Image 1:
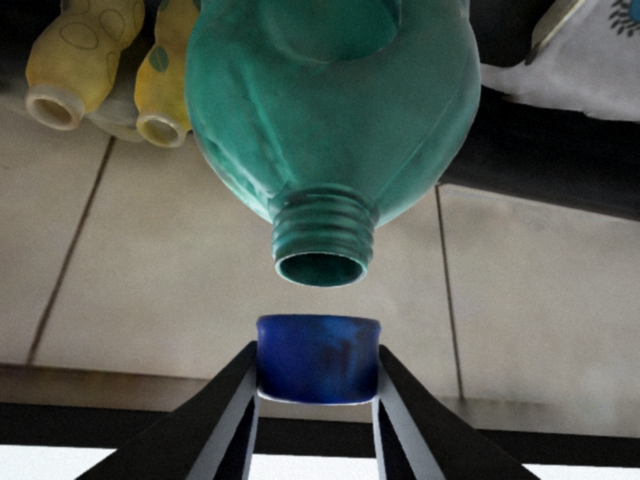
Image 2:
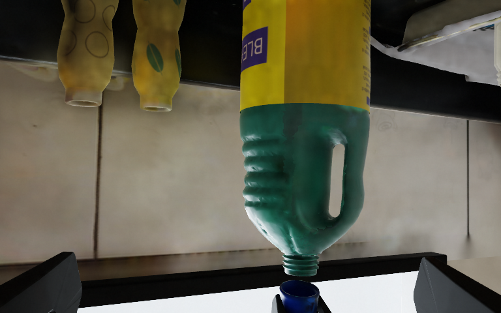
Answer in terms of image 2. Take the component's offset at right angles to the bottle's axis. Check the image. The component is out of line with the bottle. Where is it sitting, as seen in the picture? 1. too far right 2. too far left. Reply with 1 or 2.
2
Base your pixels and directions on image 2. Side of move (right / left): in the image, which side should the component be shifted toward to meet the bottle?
Right
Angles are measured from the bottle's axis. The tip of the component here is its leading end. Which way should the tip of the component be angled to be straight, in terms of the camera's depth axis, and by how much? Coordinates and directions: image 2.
Away from the camera, 11°
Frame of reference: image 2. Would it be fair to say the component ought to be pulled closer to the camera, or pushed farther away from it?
pulled
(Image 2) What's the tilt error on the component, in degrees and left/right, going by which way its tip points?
3° right
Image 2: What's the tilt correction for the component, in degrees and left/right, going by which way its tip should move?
3° left
